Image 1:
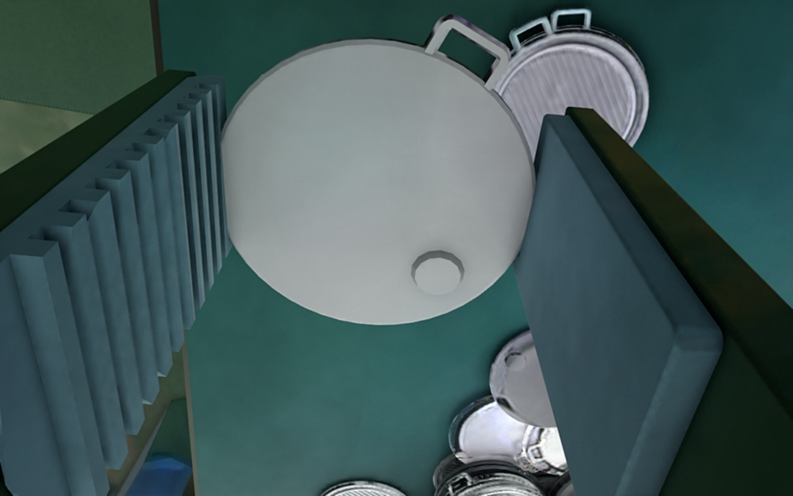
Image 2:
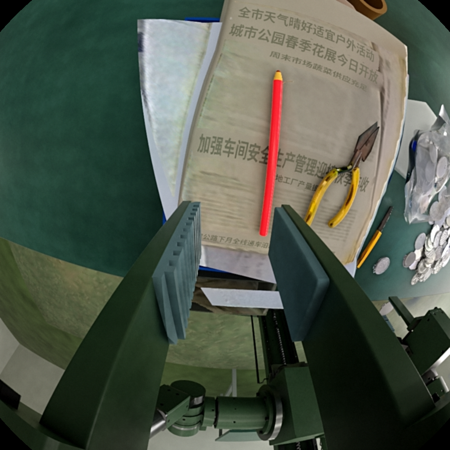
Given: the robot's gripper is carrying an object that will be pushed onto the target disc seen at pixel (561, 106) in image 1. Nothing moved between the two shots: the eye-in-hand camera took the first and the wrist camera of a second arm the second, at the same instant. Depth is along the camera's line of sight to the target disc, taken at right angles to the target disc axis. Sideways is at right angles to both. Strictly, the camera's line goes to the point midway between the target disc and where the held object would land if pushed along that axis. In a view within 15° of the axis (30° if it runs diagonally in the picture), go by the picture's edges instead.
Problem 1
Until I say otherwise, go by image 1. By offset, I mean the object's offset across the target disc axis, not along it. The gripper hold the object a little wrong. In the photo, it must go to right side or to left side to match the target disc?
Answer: Right side
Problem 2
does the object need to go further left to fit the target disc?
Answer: no
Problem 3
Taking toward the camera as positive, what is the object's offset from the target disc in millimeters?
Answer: 31 mm
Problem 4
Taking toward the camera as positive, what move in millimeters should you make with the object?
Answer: -31 mm
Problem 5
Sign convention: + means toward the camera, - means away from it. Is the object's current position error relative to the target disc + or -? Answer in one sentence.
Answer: The error is +.
